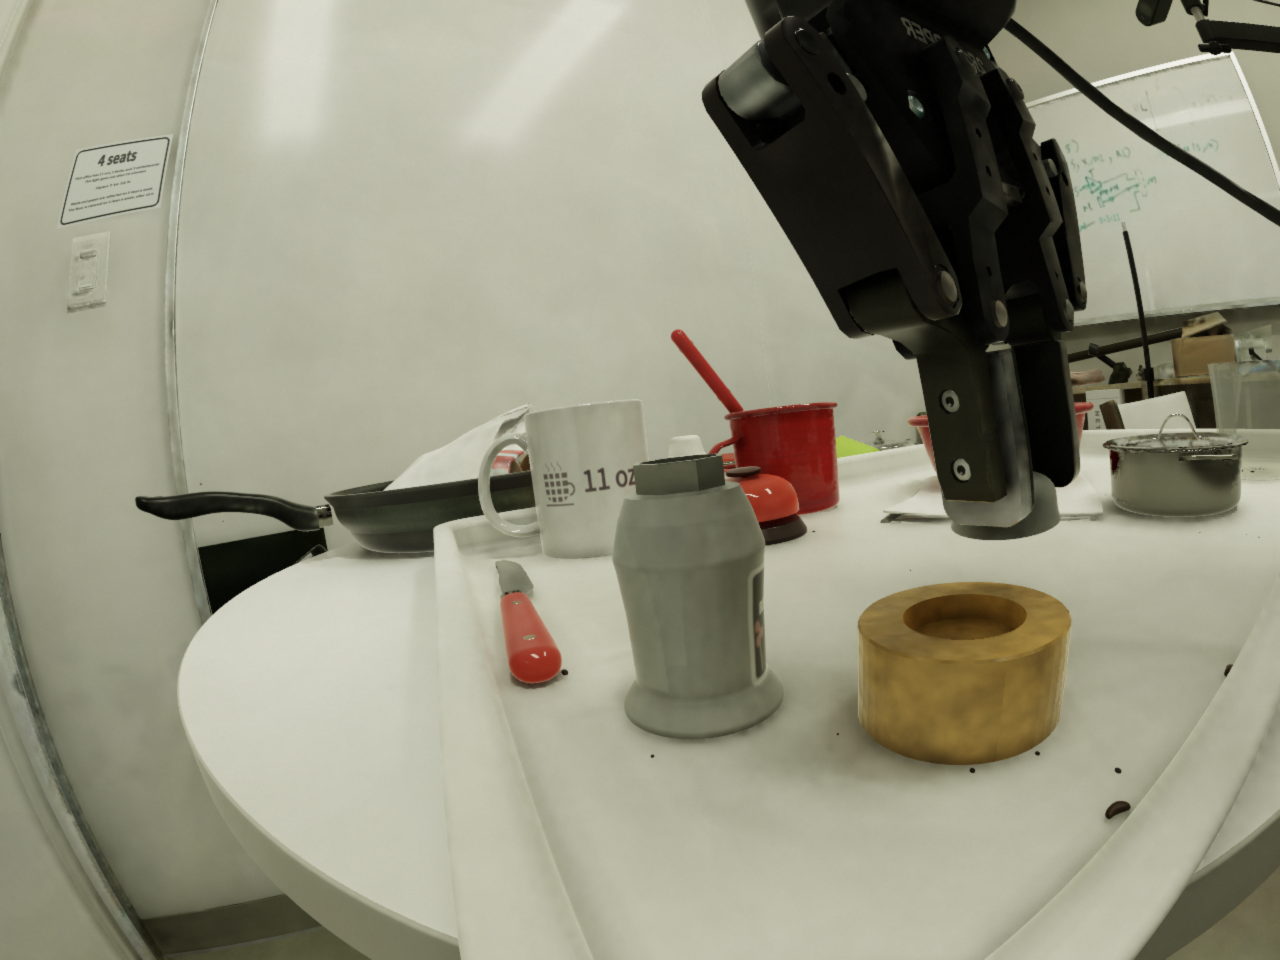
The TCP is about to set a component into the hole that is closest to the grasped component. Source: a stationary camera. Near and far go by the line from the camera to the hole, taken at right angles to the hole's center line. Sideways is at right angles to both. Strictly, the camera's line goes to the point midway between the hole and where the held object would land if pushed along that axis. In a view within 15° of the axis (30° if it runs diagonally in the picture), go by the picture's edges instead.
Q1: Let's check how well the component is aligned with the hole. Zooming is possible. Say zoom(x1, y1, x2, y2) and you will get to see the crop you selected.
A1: zoom(820, 450, 1110, 740)
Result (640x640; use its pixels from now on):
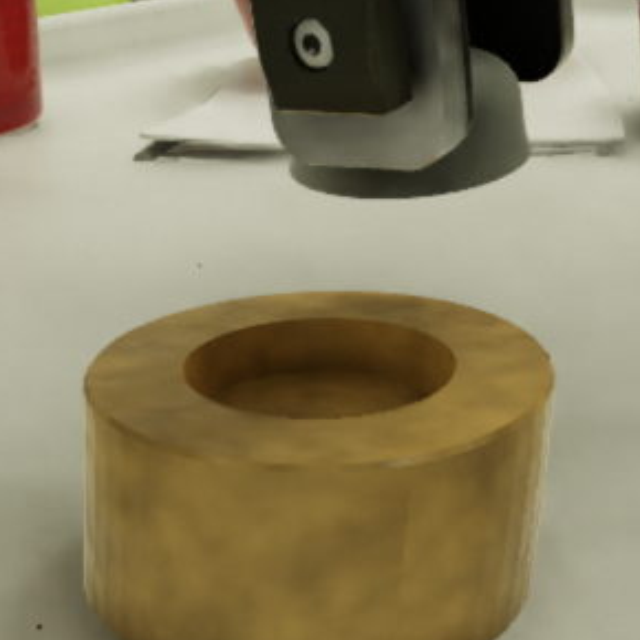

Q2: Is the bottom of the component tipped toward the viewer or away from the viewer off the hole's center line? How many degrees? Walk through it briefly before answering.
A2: Bottom at [409, 156]
10 mm back along its center line: [403, 72]
If it were straight, that would be at [407, 70]
The difference has a component of 1.2 px toward the viewer
At about 1.3 px/mm, that's 1.2 / 1.3 = 0.9 mm
Its tail end leans asin(0.9 / 10) = 5° that way, so its bottom points away from the viewer
Answer: 5° away

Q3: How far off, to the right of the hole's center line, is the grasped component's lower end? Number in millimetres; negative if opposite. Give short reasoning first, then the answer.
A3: Bottom at [409, 156], hole at [319, 363]
Gap along the axis ≈ 18.7 mm
Pushed straight in, it lands at [409, 311]
Its miss has a component of 87.8 px to the right
Scale that way ≈ 8.38 px/mm
Offset = 87.8 / 8.38 = 10.5 mm
Answer: 10.5

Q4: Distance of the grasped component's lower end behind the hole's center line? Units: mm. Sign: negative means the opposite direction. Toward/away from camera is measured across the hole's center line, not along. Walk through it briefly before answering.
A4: Bottom at [409, 156], hole at [319, 363]
Gap along the axis ≈ 18.7 mm
Pushed straight in, it lands at [409, 311]
Its miss has a component of 50.8 px away from the viewer
Scale that way ≈ 2.94 px/mm
Offset = 50.8 / 2.94 = 17.3 mm
Answer: 17.3

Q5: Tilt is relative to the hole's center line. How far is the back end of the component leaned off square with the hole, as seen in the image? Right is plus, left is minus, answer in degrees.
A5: -3°
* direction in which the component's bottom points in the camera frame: [0.21, 0.97, 0.13]
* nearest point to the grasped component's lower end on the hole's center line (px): [320, 194]
